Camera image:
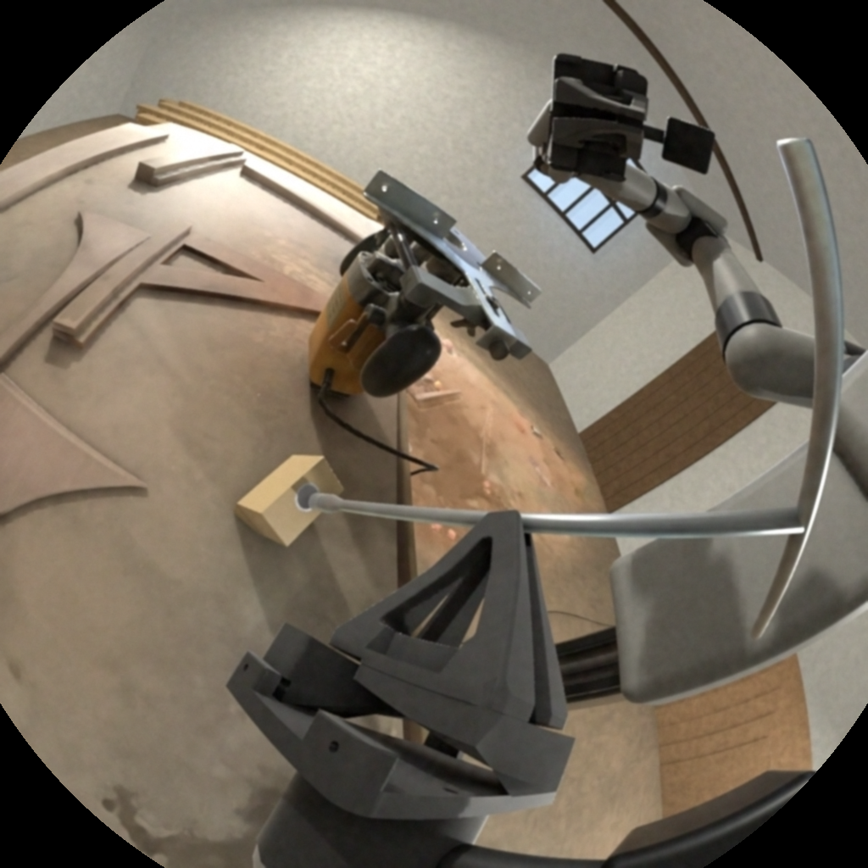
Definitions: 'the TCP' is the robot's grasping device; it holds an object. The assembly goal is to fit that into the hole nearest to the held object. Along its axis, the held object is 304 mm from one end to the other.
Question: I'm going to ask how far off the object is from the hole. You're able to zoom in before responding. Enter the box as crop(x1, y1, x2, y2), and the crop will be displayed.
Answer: crop(270, 460, 370, 560)
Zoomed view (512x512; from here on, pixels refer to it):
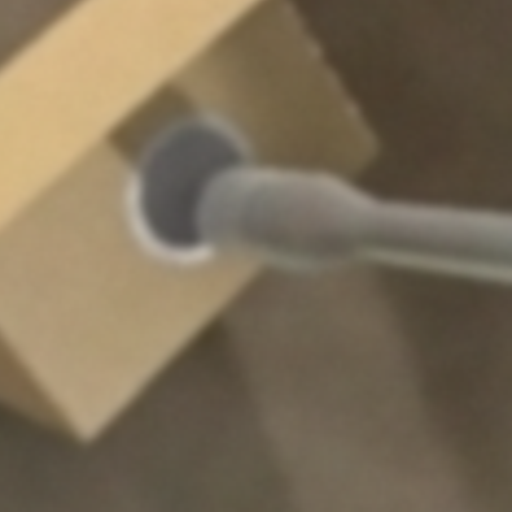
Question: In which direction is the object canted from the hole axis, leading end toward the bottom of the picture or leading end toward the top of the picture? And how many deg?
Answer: down, 3°
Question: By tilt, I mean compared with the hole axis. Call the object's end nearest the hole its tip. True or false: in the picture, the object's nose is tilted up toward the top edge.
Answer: False
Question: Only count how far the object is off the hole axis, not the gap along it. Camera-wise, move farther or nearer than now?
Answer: Nearer
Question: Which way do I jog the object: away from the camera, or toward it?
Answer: toward
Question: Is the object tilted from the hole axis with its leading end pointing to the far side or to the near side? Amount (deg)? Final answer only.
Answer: far side, 9°
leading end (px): [234, 211]
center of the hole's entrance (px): [192, 188]
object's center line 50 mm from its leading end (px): [381, 224]
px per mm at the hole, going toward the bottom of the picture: 6.2
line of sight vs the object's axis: 24°
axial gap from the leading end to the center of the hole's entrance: 2 mm
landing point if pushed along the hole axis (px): [226, 210]
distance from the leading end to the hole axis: 8 mm
